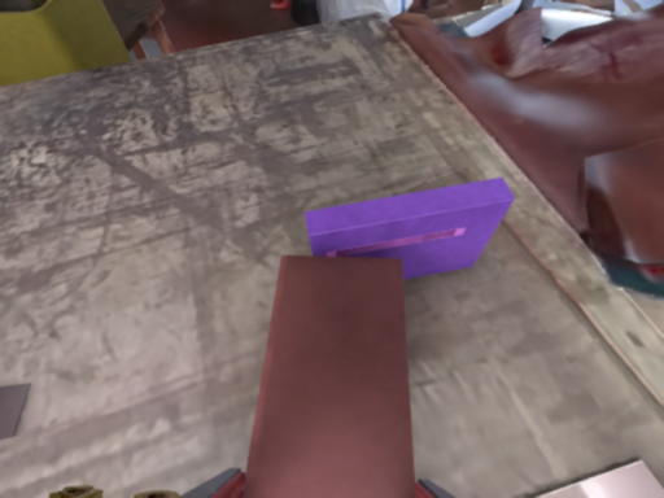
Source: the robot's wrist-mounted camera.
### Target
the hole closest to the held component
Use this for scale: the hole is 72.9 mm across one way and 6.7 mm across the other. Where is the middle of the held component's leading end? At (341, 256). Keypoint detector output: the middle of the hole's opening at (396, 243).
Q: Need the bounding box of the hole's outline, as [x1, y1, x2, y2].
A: [335, 229, 456, 256]
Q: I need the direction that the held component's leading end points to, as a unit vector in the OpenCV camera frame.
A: [0.06, -0.84, 0.53]
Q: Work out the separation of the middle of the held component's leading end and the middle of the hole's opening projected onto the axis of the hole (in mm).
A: 7 mm
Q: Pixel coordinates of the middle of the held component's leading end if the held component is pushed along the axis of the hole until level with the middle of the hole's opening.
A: (339, 246)
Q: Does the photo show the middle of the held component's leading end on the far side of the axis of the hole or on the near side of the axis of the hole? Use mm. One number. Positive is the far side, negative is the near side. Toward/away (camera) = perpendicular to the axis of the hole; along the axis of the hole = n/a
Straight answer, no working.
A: -13
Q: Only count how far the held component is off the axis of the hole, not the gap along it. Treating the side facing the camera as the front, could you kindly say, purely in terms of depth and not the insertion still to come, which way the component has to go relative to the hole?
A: Toward the back
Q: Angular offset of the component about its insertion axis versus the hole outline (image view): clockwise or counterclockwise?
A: clockwise
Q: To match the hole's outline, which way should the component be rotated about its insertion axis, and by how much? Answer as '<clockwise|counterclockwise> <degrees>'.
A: counterclockwise 3
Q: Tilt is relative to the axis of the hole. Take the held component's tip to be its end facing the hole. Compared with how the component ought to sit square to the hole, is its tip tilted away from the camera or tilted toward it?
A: Away from the camera
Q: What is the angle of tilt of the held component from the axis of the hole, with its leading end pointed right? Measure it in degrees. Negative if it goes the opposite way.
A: 13
